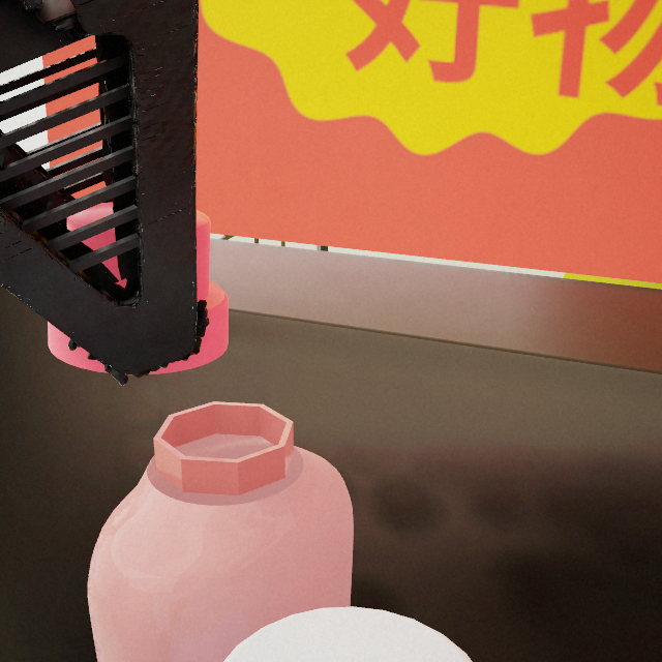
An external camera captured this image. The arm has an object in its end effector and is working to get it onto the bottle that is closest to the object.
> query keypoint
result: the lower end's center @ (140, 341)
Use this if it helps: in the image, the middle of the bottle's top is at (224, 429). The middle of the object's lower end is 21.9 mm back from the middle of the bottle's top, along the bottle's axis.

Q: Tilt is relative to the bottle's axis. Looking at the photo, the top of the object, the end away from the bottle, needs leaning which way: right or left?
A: left

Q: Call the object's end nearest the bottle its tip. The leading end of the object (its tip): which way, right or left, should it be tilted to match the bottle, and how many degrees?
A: Right, 4°

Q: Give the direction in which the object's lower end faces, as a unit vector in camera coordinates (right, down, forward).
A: [-0.07, 0.94, 0.33]

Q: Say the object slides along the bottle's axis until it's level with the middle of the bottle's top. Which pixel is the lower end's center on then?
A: (146, 436)

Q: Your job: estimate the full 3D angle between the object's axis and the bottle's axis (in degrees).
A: 4°
